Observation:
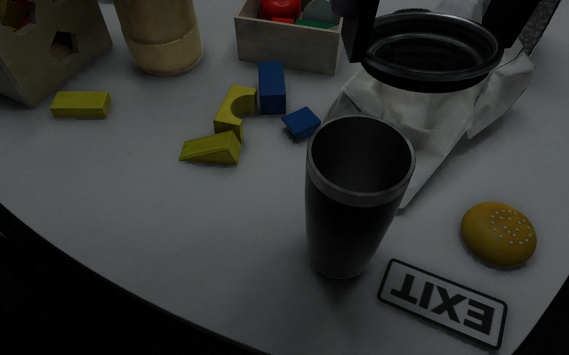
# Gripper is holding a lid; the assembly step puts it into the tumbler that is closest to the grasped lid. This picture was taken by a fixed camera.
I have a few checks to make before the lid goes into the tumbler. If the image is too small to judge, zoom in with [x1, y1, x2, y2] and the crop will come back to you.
[200, 0, 500, 300]
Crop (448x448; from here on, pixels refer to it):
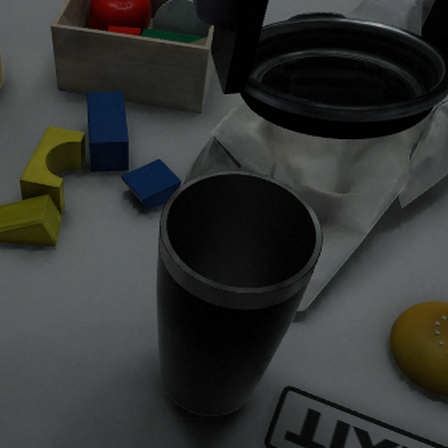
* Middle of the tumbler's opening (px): (240, 227)
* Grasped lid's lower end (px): (332, 91)
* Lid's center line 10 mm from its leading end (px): (338, 63)
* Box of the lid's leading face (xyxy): [238, 51, 433, 141]
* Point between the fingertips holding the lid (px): (329, 79)
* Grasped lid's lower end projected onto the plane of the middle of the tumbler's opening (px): (287, 231)
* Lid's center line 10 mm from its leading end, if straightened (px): (340, 66)
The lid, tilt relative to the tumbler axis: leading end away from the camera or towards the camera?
Towards
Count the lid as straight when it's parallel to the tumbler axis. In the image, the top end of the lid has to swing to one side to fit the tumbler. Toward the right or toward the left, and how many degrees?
Toward the right, 6°
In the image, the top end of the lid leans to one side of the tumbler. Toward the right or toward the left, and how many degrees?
Toward the left, 6°
